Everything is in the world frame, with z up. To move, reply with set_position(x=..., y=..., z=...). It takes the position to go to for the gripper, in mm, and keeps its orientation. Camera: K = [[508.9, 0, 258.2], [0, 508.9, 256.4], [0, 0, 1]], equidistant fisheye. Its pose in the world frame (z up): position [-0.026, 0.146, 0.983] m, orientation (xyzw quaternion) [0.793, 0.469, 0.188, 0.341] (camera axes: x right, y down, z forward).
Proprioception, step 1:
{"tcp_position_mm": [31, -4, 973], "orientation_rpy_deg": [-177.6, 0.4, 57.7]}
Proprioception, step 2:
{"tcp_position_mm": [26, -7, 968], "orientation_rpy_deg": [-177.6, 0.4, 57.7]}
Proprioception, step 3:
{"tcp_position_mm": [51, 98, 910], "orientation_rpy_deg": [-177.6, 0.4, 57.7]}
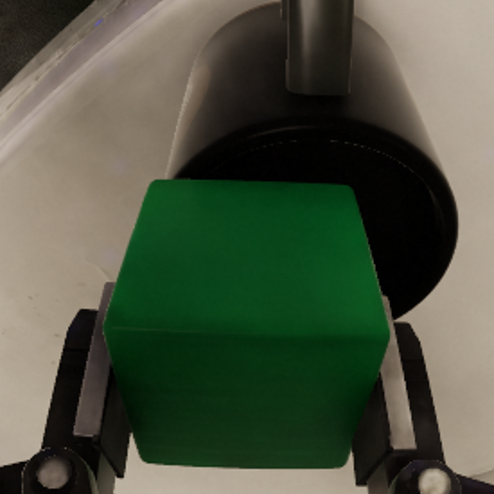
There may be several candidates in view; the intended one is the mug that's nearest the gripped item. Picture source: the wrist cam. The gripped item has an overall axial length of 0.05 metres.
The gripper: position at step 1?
[31, -4, 973]
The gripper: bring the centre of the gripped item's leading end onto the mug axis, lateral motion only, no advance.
set_position(x=62, y=110, z=910)
